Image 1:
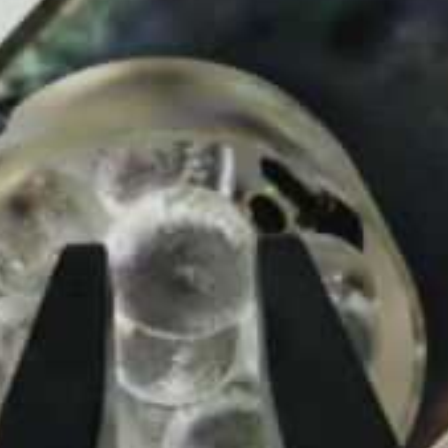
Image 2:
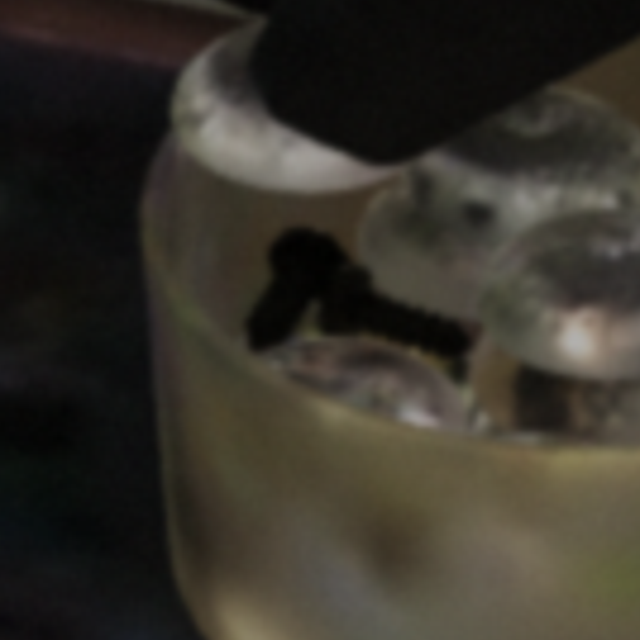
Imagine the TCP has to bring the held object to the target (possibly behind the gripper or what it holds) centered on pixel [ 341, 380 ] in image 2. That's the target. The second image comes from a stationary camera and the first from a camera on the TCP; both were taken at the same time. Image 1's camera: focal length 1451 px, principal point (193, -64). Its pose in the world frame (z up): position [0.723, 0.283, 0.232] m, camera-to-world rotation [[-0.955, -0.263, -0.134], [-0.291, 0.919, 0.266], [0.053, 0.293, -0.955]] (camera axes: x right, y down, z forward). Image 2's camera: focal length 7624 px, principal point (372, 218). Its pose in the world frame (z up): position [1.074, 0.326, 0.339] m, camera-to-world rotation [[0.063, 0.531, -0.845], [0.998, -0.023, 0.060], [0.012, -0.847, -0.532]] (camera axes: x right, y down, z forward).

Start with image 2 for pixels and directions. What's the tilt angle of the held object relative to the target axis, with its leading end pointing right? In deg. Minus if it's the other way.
0.4
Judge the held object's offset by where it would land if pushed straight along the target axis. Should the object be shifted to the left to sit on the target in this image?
No
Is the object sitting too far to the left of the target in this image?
Yes
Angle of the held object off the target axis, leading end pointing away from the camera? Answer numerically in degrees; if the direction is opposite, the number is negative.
0.7
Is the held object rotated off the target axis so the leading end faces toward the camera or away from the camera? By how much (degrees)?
away, 0.7°
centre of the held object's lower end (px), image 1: (182, 257)
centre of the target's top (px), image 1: (166, 190)
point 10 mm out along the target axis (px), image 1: (169, 235)
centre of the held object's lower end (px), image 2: (307, 121)
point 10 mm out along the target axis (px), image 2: (342, 238)
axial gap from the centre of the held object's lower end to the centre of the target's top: 18 mm
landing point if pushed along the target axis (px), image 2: (305, 377)
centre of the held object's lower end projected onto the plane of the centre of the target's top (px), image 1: (174, 173)
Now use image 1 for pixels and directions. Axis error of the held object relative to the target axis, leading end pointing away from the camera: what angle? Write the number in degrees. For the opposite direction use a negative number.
0.7
